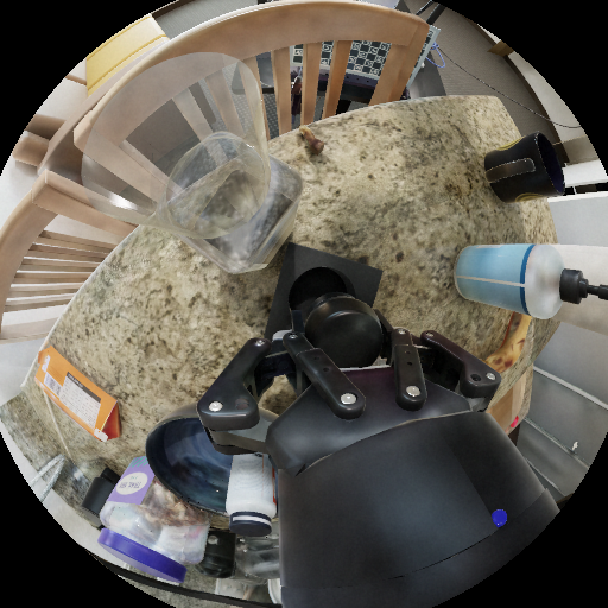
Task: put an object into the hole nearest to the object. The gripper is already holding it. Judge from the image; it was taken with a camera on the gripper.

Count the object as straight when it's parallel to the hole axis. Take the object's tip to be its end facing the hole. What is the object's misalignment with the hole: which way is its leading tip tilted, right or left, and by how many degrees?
Right, 2 degrees
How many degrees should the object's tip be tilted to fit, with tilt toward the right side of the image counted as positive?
-2°
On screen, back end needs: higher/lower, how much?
Higher, 6°
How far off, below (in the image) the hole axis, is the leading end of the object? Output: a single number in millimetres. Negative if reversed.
15.2
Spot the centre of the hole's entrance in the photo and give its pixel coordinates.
(323, 301)
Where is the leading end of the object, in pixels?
(335, 321)
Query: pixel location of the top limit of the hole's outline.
(323, 266)
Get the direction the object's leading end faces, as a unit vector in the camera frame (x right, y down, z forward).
[-0.05, -0.28, 0.96]
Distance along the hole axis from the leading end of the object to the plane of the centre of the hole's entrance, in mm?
Hard to tell from nearly end-on: roughly 0 to 9 mm. A look from the side would settle it.
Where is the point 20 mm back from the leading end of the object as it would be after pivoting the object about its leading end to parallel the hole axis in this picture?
(341, 328)
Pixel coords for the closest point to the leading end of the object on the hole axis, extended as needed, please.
(323, 302)
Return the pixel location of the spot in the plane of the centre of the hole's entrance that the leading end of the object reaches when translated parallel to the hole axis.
(334, 320)
